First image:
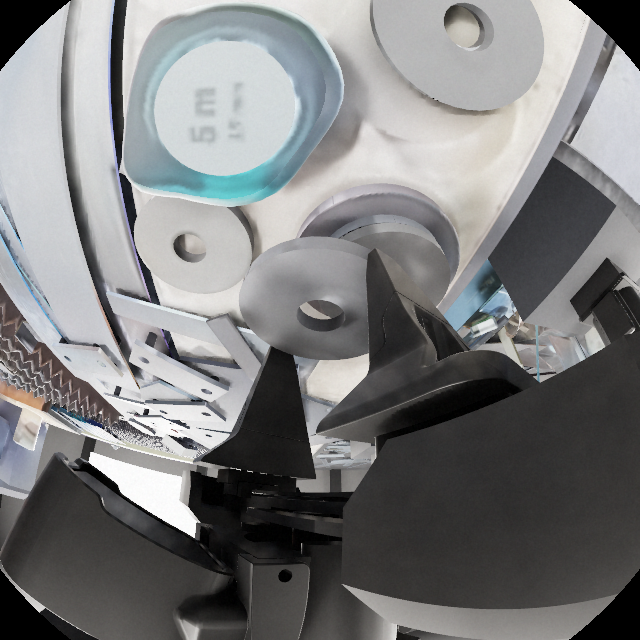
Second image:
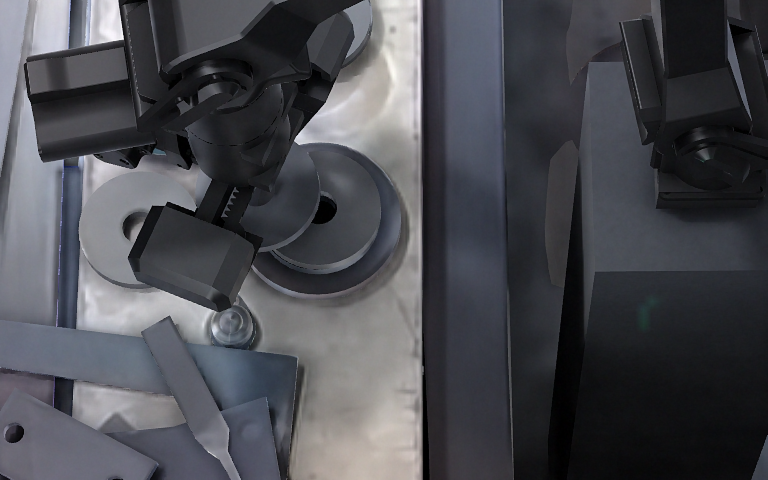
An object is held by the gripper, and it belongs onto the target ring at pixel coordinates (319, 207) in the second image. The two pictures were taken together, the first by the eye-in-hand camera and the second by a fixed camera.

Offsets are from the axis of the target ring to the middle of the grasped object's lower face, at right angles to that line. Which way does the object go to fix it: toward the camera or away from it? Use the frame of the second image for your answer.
Toward the camera, 6.7 mm.

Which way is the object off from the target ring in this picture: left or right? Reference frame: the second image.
left

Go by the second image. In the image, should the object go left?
No

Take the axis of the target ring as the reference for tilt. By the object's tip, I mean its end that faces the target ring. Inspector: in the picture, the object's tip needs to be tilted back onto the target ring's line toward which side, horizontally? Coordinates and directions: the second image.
Left
